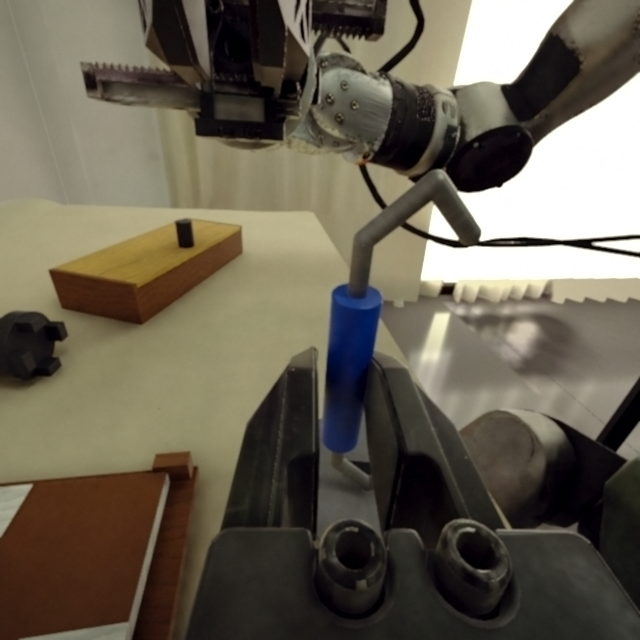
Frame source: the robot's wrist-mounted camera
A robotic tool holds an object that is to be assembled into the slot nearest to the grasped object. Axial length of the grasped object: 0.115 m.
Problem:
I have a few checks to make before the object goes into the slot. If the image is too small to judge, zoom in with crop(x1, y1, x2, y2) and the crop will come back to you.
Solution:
crop(220, 220, 520, 520)
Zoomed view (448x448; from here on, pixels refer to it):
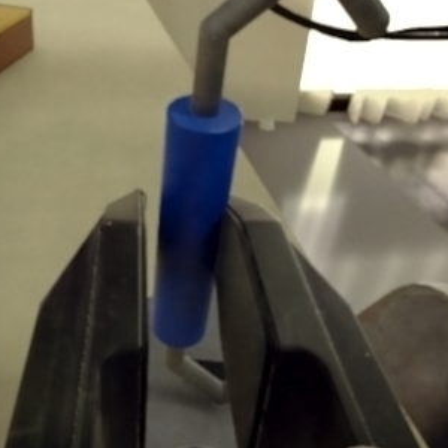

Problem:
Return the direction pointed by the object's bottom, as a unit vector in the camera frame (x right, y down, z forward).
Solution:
[-0.05, 0.83, 0.56]

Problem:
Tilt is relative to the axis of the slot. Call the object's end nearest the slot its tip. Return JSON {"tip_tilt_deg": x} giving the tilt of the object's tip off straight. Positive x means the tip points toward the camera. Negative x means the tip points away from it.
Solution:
{"tip_tilt_deg": -4}

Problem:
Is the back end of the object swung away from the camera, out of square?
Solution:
No

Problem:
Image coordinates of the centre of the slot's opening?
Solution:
x=226, y=375

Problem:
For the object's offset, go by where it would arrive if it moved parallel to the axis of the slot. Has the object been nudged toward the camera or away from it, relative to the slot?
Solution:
Toward it

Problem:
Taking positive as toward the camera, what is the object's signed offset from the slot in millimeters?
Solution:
+10.3 mm

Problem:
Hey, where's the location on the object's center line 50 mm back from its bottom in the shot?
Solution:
x=249, y=265

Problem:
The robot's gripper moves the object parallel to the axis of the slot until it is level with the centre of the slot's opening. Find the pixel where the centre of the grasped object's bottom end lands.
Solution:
x=217, y=407

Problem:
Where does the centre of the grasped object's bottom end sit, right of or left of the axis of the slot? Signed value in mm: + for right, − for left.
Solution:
-0.4

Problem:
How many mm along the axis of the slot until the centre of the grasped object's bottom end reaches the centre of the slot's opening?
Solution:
3.2 mm

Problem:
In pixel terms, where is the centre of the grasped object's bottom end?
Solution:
x=219, y=399
